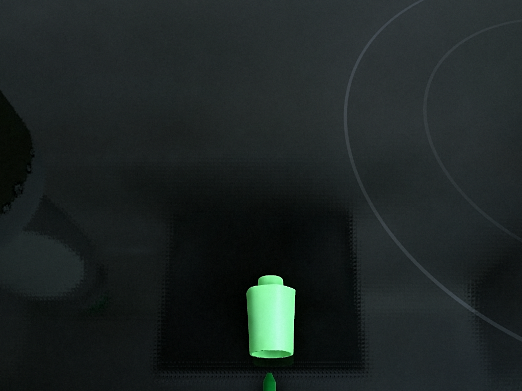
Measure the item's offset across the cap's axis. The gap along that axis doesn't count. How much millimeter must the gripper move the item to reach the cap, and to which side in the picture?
1 mm to the right
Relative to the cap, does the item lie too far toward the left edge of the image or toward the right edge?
It lies too far toward the left edge.
